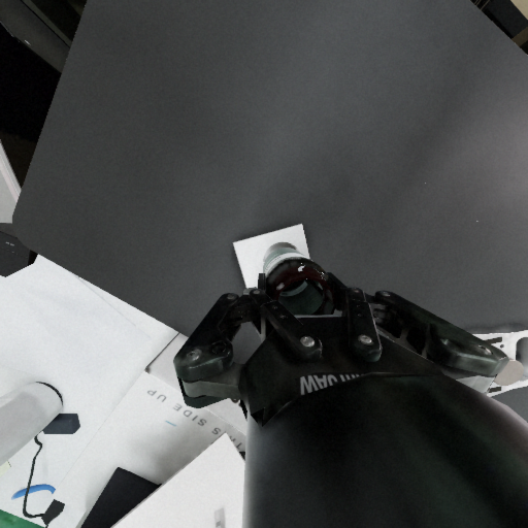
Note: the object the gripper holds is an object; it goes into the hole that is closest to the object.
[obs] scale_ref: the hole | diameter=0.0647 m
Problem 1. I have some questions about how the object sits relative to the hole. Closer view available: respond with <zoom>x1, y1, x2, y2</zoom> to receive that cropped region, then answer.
<zoom>230, 230, 340, 340</zoom>
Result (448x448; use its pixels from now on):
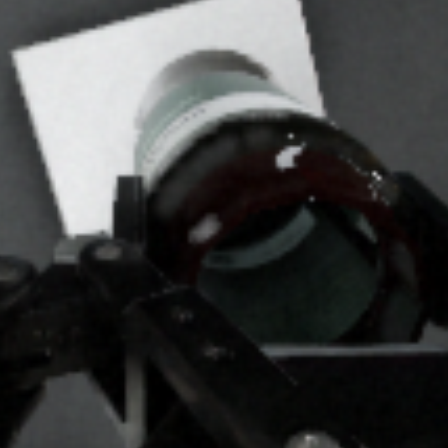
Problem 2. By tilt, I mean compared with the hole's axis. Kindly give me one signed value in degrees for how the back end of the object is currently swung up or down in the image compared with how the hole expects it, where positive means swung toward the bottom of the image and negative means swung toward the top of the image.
+3°
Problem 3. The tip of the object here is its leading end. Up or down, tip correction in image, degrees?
Down 3°
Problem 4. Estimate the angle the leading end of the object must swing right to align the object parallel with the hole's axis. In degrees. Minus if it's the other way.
+1
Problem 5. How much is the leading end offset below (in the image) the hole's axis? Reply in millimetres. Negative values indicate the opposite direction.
+5.5
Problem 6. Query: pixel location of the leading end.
(221, 156)
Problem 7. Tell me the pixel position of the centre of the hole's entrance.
(213, 127)
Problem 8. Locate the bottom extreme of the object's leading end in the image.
(218, 235)
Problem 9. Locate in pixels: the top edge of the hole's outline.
(215, 48)
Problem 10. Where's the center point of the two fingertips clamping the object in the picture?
(255, 202)
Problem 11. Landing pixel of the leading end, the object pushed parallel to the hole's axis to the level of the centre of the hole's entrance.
(211, 141)
